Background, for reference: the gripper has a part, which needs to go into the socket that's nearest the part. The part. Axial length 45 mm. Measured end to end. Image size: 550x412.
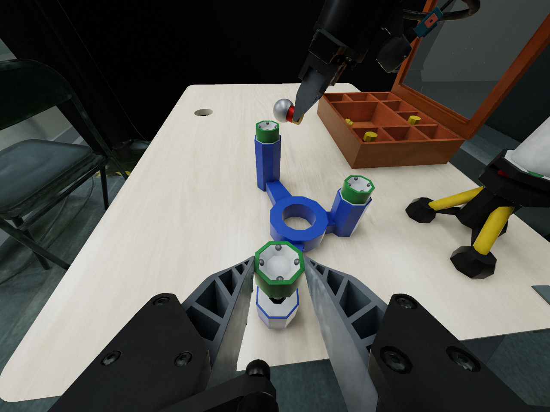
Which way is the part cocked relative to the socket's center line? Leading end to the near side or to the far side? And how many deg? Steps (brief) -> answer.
If it were straight, the part would be seen about 18° from end-on
It's seen about 24° from end-on
Its rear end leans 24 - 18 = 6° to the far side, so its leading end points to the near side
Answer: Near side, 6°
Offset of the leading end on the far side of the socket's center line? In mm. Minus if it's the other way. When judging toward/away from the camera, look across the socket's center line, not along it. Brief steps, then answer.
Leading end at [277, 293], socket at [277, 294]
Gap along the axis ≈ 19.5 mm
Pushed straight in, it lands at [276, 300]
Its miss has a component of 6.2 px to the near side
Scale that way ≈ 1.25 px/mm
Offset = 6.2 / 1.25 = 5.0 mm
Answer: -5.0
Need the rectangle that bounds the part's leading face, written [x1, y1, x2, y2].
[270, 286, 284, 300]
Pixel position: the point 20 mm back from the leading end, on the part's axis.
[278, 280]
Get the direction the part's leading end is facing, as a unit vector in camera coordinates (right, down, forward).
[-0.01, 0.74, 0.67]
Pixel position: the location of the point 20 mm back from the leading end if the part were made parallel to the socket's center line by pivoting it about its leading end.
[278, 283]
